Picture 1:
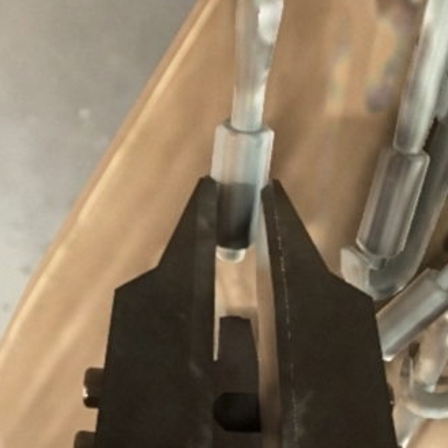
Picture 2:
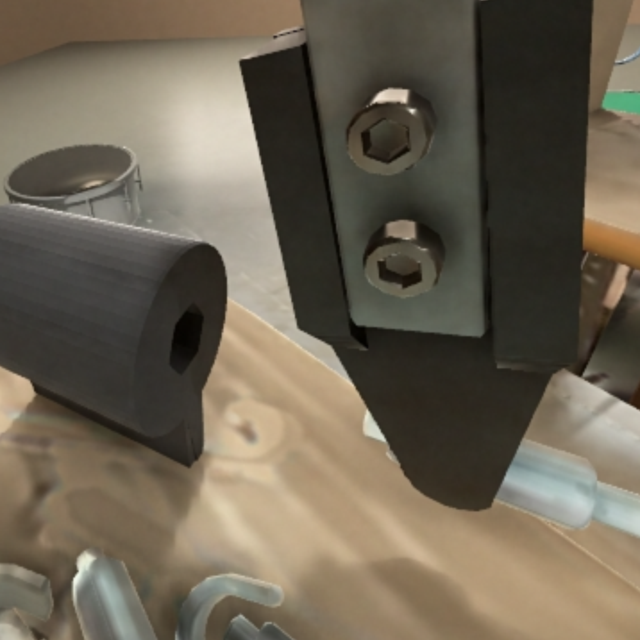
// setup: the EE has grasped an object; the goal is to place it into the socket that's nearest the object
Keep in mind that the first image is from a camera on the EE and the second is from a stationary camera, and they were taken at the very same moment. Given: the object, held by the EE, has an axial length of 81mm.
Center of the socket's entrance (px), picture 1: [242, 412]
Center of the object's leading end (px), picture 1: [230, 258]
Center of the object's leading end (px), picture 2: [365, 419]
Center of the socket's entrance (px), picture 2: [187, 339]
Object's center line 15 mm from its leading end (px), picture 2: [495, 464]
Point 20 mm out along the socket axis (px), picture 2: [320, 383]
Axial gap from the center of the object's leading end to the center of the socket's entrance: 25.4 mm
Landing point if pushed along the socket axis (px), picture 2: [201, 361]
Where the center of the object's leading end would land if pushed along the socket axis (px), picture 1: [217, 380]
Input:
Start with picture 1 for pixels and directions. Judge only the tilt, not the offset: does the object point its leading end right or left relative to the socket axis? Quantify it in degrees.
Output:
1° left
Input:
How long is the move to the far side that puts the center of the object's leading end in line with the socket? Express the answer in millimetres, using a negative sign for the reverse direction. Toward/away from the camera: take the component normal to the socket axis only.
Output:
-8.1
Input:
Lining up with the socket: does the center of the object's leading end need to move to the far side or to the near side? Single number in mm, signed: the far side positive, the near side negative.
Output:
-8.1
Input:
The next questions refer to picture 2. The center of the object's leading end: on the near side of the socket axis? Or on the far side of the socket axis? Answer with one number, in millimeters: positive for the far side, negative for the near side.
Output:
8.9
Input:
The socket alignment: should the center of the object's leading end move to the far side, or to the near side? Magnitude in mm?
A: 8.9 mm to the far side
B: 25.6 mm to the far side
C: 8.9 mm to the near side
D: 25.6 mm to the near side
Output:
C
